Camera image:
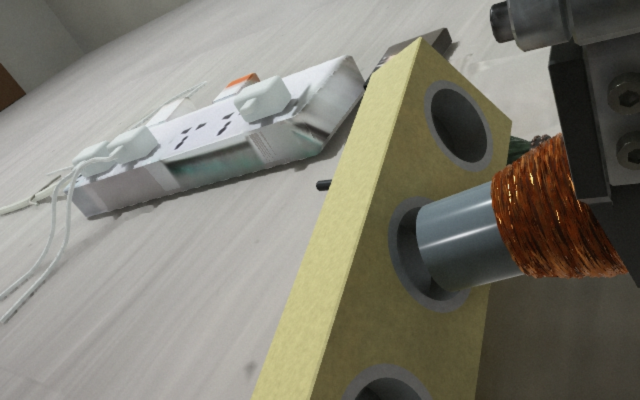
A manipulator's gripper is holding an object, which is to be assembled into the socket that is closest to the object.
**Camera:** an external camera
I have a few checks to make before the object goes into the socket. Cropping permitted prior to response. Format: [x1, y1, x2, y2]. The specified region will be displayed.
[330, 120, 610, 400]
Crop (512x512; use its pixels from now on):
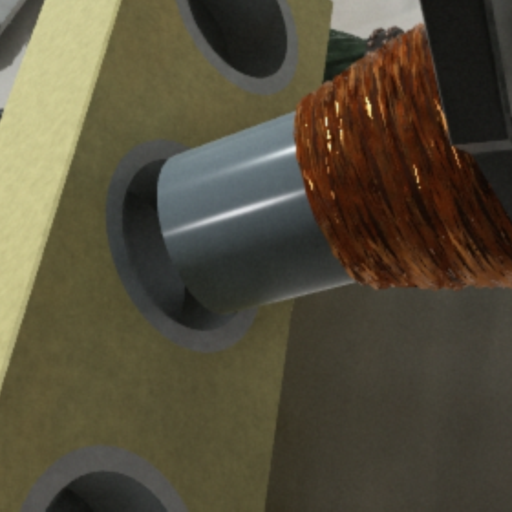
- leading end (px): (203, 233)
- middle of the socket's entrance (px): (187, 242)
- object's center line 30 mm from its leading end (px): (400, 173)
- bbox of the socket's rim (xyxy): [122, 158, 248, 330]
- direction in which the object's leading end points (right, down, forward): [-0.74, 0.32, 0.59]
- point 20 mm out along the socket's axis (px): (293, 204)
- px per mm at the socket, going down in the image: 6.6
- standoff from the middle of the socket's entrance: 3.7 mm
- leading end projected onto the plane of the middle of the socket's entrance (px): (185, 239)
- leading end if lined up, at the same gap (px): (205, 236)

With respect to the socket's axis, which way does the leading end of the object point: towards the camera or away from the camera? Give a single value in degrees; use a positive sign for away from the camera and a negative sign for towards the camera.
-13

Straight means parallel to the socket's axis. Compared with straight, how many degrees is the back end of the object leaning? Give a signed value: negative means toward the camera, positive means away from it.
+13°

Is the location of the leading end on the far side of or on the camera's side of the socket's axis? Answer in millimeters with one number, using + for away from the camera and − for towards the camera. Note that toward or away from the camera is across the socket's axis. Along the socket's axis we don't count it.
-0.2
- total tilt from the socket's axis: 13°
